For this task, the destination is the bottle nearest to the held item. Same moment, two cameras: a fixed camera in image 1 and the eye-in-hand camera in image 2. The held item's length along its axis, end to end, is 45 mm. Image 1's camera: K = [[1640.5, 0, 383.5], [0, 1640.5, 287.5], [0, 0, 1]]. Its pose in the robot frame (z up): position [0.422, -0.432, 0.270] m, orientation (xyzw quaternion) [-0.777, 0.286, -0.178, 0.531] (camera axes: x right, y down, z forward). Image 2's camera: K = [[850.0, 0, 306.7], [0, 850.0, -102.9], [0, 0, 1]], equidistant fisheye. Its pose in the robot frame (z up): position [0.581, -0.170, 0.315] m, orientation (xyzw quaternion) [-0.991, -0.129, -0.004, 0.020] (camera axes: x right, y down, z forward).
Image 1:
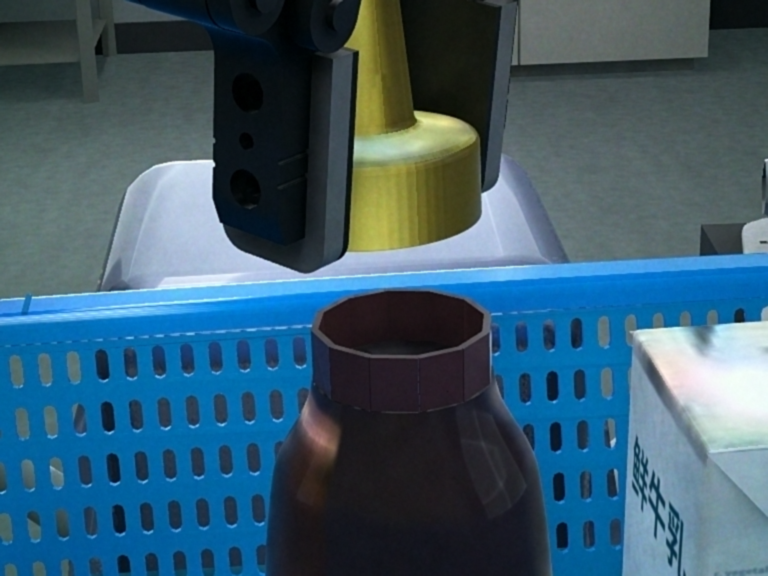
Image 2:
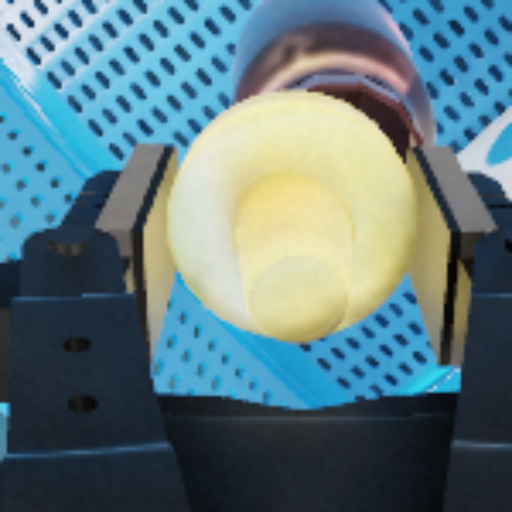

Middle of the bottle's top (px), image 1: [401, 321]
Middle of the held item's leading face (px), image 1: [369, 217]
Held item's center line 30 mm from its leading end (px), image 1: [360, 50]
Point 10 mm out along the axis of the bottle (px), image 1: [400, 271]
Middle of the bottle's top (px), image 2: [340, 164]
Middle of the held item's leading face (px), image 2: [291, 203]
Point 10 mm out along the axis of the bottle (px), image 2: [343, 178]
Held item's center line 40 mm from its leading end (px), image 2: [297, 287]
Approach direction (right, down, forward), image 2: [-0.01, 0.04, 1.00]
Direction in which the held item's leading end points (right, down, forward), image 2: [-0.04, 0.08, 1.00]
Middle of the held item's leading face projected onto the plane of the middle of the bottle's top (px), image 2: [292, 166]
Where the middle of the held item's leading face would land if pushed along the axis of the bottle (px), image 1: [373, 339]
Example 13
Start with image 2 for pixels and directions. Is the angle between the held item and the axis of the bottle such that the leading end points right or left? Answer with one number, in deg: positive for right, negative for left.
-1
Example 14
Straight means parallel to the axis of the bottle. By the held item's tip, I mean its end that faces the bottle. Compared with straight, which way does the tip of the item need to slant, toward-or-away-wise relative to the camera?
Toward the camera
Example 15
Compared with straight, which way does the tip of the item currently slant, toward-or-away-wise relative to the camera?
Away from the camera
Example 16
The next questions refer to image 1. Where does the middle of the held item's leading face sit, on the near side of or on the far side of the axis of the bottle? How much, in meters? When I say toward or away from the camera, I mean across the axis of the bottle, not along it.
Near side, 0.008 m
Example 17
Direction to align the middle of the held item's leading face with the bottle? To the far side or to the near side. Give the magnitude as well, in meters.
Far side, 0.008 m
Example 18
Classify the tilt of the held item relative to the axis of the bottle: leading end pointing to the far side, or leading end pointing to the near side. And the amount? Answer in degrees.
Near side, 2°
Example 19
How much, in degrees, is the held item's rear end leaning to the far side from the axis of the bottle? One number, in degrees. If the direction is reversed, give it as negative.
2
